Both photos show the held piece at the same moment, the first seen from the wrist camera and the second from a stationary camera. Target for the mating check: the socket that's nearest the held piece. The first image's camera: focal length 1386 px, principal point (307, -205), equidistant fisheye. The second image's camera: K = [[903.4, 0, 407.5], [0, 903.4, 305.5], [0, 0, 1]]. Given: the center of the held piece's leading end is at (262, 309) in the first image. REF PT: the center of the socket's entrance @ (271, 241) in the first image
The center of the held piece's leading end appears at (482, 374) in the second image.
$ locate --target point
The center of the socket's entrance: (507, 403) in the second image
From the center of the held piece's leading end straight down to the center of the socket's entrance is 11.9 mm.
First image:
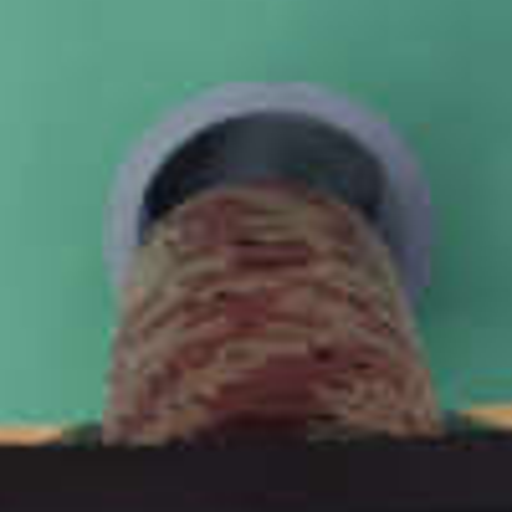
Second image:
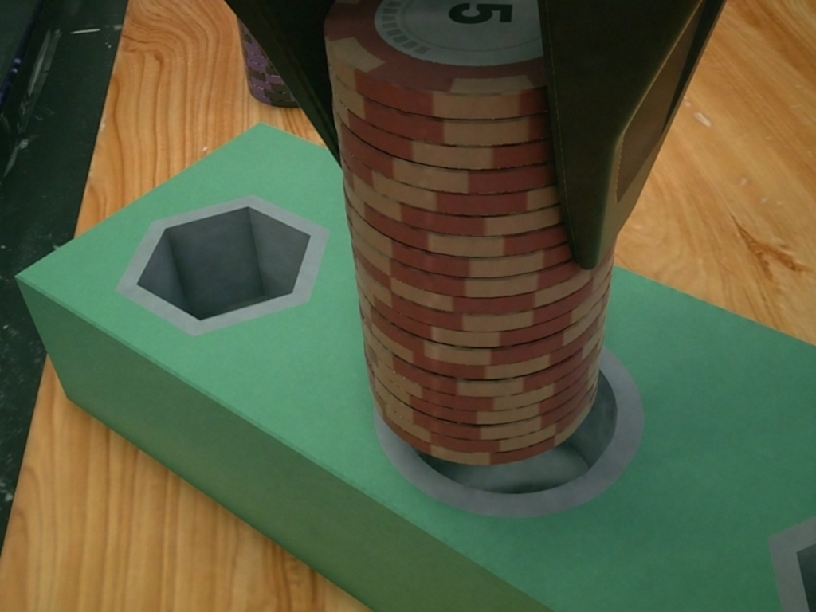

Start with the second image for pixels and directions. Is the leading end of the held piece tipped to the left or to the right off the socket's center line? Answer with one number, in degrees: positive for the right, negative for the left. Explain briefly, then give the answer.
Leading end at (482, 374)
50 mm back along its center line: (481, 125)
If it were straight, that would be at (490, 123)
The difference has a component of 8.9 px to the left
At about 7.34 px/mm, that's 8.9 / 7.34 = 1.2 mm
Its back end leans asin(1.2 / 50) = 1° that way, so its leading end points to the right
Answer: 1
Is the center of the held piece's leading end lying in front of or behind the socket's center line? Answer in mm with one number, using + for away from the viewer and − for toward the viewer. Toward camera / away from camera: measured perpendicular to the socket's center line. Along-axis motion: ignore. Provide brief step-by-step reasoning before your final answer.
The second image: leading end at (482, 374), socket at (507, 403)
The first image: leading end at (262, 309), socket at (271, 241)
Let g be the gap along the axis, d the offset away from the second image's camera, and s the offset to the right in the second image
s ≈ -4.7 mm
In the second image it looks 4.8 mm out along the axis: 0.66 g + 0.75 d + 0.02 s = 4.8
In the first image it looks 9.5 mm out along the axis: 0.35 g - 0.84 d - 0.4 s = 9.5
Solving: g = 12.0 mm, d = -4.1 mm
Answer: -4.1
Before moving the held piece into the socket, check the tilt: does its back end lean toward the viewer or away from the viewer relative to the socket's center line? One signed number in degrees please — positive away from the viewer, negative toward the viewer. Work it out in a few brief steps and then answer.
If it were straight, the held piece would be seen about 43° from end-on
It's seen about 42° from end-on
Its back end leans 43 - 42 = 1° toward the viewer, so its leading end points away from the viewer
Answer: -1
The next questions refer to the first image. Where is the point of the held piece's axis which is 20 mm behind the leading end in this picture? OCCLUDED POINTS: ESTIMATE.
(266, 372)
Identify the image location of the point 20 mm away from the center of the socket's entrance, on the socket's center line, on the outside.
(278, 292)
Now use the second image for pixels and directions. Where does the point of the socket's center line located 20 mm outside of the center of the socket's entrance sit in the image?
(511, 325)
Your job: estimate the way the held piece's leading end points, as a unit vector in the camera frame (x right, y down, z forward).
[0.06, 0.73, 0.68]
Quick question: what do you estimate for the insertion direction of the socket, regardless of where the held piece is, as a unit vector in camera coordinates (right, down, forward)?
[0.03, 0.74, 0.67]
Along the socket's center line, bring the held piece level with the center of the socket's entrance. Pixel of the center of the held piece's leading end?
(480, 418)
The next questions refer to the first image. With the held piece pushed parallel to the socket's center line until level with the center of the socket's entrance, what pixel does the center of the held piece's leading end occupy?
(259, 278)
